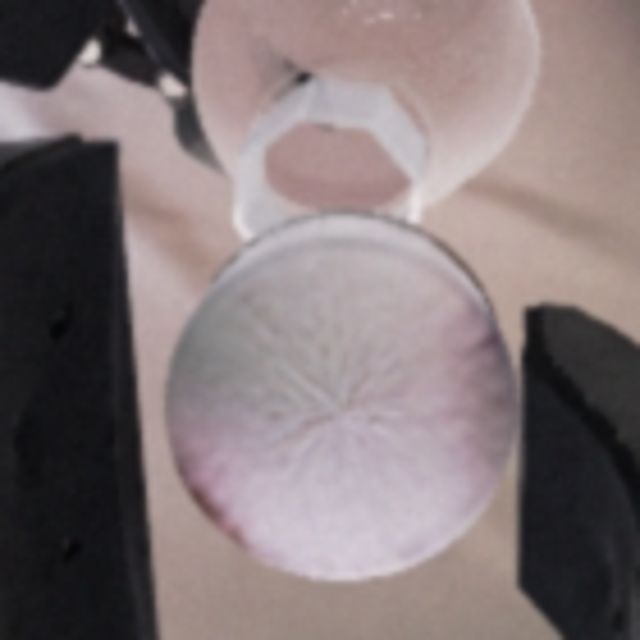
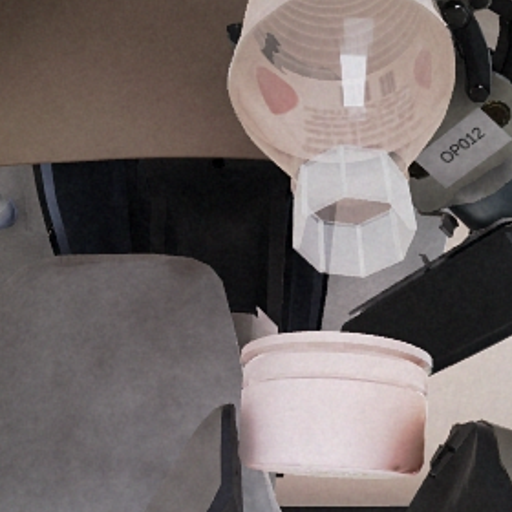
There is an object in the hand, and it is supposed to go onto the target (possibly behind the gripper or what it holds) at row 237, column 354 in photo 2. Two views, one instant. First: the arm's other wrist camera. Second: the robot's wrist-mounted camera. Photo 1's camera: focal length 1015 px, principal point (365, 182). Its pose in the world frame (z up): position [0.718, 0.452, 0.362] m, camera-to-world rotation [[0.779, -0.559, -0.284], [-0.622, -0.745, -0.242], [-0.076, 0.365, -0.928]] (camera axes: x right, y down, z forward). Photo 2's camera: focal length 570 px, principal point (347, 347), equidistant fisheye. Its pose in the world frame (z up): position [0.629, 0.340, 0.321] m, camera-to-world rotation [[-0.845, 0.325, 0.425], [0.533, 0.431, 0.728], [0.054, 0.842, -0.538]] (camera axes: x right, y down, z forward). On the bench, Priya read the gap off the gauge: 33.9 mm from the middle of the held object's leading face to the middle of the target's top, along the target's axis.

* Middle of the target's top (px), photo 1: (326, 204)
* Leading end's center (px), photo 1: (345, 364)
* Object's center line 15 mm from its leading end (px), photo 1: (341, 405)
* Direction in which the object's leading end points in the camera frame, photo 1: [0.01, -0.08, 1.00]
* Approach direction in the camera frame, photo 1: [0.08, -0.37, 0.93]
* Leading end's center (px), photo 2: (336, 360)
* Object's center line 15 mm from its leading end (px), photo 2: (332, 445)
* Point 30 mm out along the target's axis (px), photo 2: (364, 354)
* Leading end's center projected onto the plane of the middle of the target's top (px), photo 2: (330, 223)
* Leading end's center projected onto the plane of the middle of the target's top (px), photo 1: (368, 233)

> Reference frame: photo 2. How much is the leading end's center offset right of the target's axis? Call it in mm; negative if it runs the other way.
-5.1

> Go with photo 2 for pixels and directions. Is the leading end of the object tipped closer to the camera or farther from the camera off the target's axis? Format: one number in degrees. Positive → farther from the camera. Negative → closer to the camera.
-16

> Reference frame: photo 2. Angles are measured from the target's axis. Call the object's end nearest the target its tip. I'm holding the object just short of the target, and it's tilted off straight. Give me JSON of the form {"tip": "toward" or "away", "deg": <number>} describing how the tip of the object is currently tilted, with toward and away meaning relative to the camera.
{"tip": "toward", "deg": 16}

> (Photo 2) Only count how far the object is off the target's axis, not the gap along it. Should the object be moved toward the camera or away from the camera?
away from the camera

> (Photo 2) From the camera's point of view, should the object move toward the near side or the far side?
Toward the far side.

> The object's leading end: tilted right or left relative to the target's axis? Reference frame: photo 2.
Right

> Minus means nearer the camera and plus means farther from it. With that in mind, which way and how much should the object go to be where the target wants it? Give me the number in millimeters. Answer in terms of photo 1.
-2.8 mm
